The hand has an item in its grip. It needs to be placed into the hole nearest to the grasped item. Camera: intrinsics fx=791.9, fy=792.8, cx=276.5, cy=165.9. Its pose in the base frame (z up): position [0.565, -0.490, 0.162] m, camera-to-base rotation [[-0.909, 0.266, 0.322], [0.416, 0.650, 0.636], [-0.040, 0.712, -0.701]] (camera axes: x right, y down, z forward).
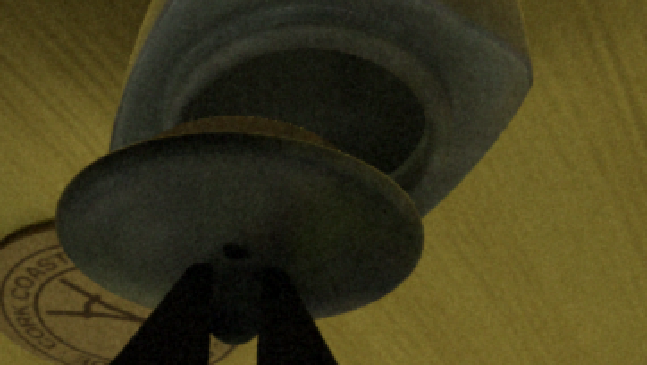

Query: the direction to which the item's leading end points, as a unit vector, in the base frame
[-0.07, -0.17, -0.98]
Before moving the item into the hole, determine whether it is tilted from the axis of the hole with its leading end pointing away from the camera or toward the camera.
Toward
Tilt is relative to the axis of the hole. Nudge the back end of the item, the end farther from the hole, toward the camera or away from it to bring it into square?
Toward the camera
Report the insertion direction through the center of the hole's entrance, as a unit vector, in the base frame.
[0.00, 0.00, -1.00]
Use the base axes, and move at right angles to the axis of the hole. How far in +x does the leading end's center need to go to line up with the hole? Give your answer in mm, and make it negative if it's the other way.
-9
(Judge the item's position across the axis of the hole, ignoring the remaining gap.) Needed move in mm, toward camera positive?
1 mm
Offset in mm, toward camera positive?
-1 mm
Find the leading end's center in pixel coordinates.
(244, 183)
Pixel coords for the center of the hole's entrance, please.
(308, 149)
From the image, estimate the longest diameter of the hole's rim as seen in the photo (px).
246 px
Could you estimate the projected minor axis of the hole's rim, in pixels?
176 px
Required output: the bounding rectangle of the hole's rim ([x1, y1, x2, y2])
[186, 51, 432, 228]
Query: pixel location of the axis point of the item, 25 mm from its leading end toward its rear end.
(234, 330)
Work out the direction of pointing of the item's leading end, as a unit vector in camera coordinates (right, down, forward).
[0.04, -0.83, 0.56]
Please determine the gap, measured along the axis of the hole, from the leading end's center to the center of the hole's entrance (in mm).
8 mm
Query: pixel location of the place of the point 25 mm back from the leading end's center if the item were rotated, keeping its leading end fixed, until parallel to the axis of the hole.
(231, 315)
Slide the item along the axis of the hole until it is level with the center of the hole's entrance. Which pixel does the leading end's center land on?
(247, 148)
